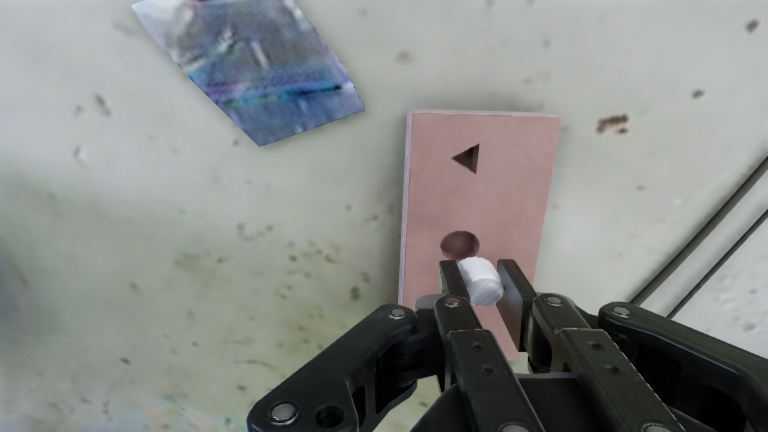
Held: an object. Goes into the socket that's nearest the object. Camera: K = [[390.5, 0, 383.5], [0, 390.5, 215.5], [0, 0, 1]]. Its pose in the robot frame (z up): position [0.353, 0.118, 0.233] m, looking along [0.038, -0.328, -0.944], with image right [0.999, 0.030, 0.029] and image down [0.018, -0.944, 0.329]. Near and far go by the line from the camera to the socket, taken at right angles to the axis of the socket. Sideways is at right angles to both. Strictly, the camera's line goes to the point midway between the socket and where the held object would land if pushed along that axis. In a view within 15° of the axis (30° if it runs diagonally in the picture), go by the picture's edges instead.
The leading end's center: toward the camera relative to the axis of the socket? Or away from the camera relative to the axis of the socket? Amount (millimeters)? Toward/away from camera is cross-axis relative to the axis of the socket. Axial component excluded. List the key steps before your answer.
Leading end at (473,273), socket at (459,246)
Gap along the axis ≈ 32.4 mm
Pushed straight in, it lands at (457,243)
Its miss has a component of 3.3 px toward the camera
Scale that way ≈ 1.76 px/mm
Offset = 3.3 / 1.76 = 1.9 mm
So: toward, 1.9 mm
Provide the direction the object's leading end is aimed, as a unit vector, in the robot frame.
[-0.02, 0.00, -1.00]
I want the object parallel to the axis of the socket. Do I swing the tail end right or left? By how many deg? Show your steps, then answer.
Leading end at (473,273)
10 mm back along its center line: (479,284)
If it were straight, that would be at (479,284)
The difference has a component of 0.5 px right
At about 2.45 px/mm, that's 0.5 / 2.45 = 0.2 mm
Its tail end leans asin(0.2 / 10) = 1° that way, so its leading end points left
So: left, 1°
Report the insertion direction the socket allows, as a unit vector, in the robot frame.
[0.00, 0.00, -1.00]
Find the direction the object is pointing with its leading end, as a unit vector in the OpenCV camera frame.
[-0.05, -0.33, 0.94]
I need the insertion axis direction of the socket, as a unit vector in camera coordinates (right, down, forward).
[-0.03, -0.33, 0.94]
